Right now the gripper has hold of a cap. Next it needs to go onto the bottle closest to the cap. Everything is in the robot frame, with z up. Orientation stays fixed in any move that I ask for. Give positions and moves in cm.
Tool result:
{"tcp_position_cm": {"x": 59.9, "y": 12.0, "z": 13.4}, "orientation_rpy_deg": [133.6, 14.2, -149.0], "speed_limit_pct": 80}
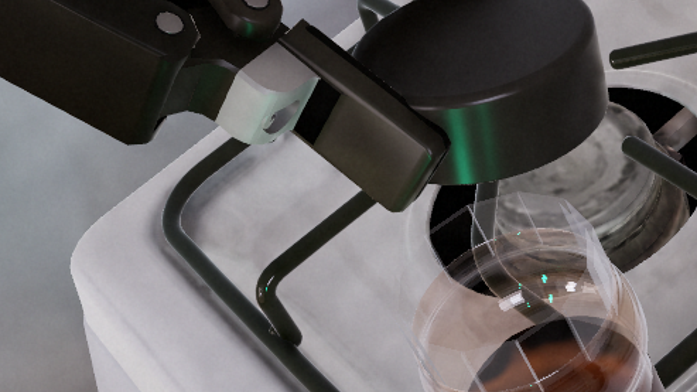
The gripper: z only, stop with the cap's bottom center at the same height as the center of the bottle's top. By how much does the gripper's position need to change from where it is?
{"x": 0.0, "y": 0.0, "z": -1.8}
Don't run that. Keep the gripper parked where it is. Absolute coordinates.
{"x": 59.9, "y": 12.0, "z": 13.4}
